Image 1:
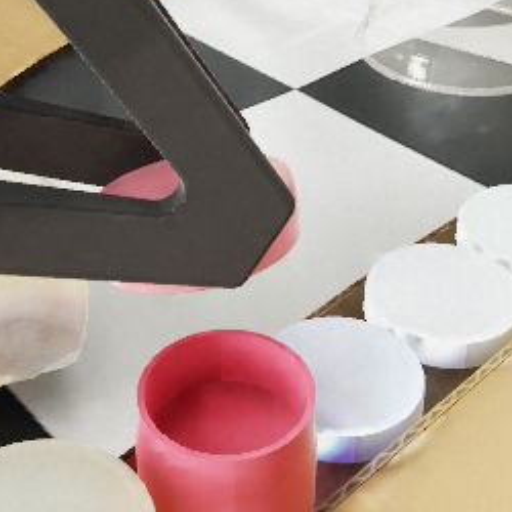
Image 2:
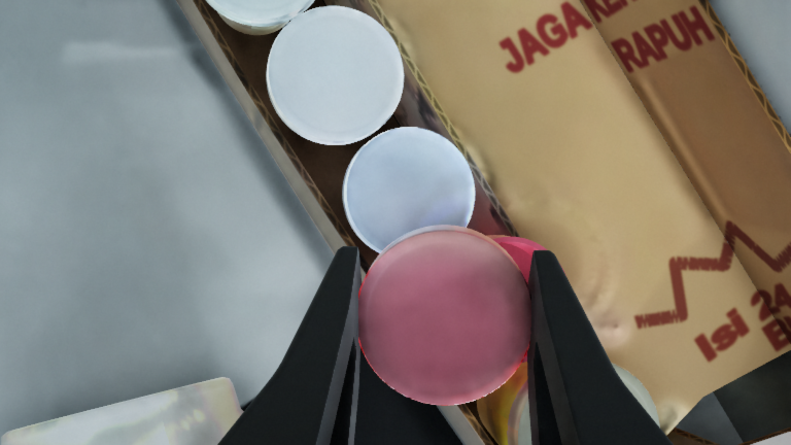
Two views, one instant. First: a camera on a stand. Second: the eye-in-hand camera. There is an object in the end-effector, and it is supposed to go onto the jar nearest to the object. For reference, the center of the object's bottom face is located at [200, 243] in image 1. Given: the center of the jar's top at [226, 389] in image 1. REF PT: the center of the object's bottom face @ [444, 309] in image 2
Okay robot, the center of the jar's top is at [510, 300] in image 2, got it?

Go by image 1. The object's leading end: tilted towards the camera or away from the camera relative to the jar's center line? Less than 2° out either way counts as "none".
towards
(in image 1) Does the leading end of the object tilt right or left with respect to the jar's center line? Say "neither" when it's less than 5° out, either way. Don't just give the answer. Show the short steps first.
Leading end at [200, 243]
10 mm back along its center line: [188, 181]
If it were straight, that would be at [199, 186]
The difference has a component of 11.5 px left
At about 6.96 px/mm, that's 11.5 / 6.96 = 1.7 mm
Its tail end leans asin(1.7 / 10) = 10° that way, so its leading end points right
Answer: right
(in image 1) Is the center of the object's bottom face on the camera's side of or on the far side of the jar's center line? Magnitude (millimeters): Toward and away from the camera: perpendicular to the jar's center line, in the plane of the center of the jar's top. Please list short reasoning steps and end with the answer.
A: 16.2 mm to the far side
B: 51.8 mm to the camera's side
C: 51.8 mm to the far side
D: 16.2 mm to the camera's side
Image 1: leading end at [200, 243], jar at [226, 389]
Image 2: leading end at [444, 309], jar at [510, 300]
Let g be the gap along the axis, d the offset away from image 1's camera, and s the offset to the right in image 1
s ≈ -3.6 mm
In image 1 it looks 20.6 mm out along the axis: 0.71 g + 0.7 d + 0.01 s = 20.6
In image 2 it looks -11.4 mm out along the axis: 0.31 g - 0.95 d + 0.01 s = -11.4
Solving: g = 13.1 mm, d = 16.2 mm
Answer: A
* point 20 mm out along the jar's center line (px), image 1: [226, 275]
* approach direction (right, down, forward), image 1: [-0.01, 0.89, 0.45]
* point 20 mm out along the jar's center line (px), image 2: [545, 305]
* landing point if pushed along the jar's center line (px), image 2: [428, 305]
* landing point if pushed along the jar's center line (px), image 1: [201, 313]
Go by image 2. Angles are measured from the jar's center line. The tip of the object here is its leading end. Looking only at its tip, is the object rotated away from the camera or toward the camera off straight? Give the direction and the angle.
Away from the camera, 12°
